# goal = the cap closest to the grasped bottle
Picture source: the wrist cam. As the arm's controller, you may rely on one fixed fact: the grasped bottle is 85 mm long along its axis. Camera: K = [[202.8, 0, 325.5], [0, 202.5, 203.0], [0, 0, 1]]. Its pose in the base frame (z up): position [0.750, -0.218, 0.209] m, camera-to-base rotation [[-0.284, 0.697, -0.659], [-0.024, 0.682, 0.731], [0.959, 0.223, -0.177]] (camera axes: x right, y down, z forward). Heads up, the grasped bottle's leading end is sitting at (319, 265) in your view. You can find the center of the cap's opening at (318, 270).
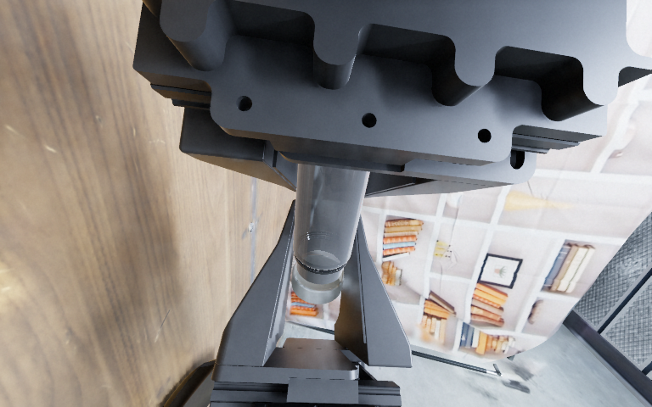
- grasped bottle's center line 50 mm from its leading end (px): (329, 198)
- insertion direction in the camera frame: [-0.12, 0.90, 0.41]
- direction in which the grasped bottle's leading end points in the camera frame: [-0.12, 0.88, 0.46]
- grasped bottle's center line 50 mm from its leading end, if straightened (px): (329, 196)
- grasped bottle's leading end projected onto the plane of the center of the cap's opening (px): (318, 272)
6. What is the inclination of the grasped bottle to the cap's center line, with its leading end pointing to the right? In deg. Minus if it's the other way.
0
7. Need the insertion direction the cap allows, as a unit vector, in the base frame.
[0.40, 0.92, 0.01]
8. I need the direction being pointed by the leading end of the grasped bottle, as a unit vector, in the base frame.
[0.35, 0.94, 0.00]
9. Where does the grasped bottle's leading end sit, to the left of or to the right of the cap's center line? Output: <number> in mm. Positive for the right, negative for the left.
0
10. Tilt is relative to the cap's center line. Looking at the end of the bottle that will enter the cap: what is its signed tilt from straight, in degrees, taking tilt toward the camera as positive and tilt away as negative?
-3°
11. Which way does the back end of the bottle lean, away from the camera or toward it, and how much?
Toward the camera, 3 degrees.
